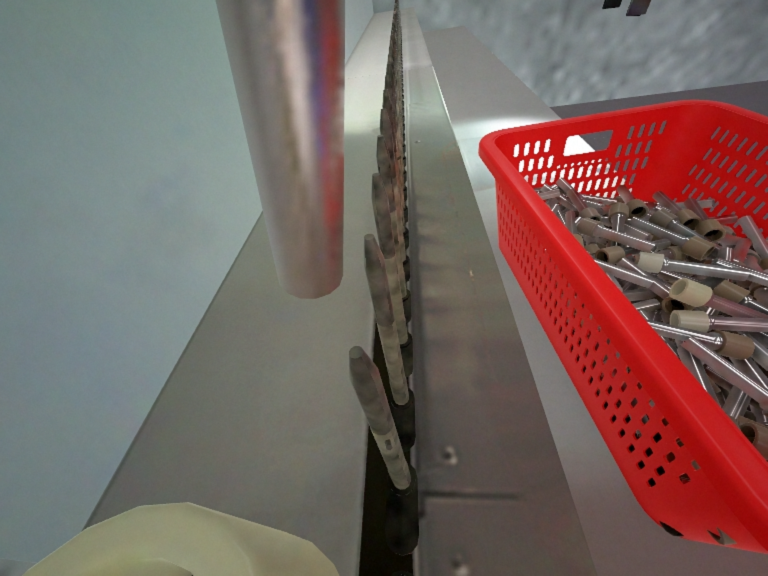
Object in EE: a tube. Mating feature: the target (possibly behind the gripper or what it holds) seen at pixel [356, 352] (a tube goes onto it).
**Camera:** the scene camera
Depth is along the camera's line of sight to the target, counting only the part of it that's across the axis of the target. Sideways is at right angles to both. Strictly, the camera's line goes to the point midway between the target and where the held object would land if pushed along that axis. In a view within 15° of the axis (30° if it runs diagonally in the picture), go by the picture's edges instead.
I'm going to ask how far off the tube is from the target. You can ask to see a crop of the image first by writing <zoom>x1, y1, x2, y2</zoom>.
<zoom>80, 120, 440, 480</zoom>
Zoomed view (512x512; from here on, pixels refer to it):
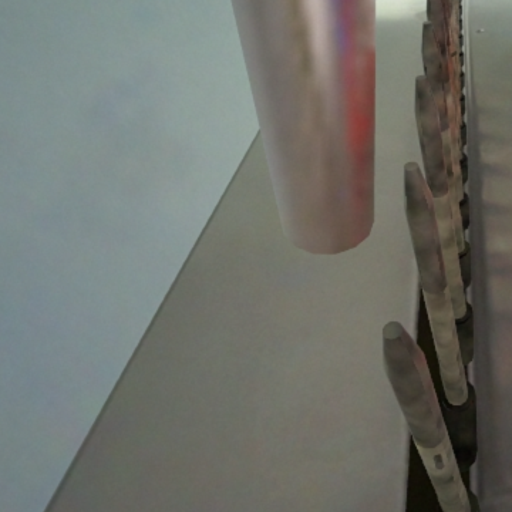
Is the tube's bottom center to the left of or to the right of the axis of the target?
left
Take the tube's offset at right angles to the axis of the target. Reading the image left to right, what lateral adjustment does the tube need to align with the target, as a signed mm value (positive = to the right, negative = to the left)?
+3.1 mm
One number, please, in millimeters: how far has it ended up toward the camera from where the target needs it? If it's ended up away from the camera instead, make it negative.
+0.8 mm
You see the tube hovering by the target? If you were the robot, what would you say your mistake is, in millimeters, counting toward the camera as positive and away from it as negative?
+0.8 mm
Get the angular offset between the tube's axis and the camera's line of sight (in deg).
44
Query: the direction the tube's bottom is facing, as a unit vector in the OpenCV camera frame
[-0.11, 0.66, 0.74]
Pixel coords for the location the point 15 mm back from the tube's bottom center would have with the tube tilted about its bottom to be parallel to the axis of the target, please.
(288, 122)
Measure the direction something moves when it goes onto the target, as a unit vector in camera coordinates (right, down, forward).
[0.13, 0.69, 0.72]
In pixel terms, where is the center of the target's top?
(392, 330)
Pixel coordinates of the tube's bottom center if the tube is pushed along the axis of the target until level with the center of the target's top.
(378, 339)
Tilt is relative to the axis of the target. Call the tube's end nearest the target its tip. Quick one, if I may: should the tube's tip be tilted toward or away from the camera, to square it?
Toward
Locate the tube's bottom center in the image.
(328, 220)
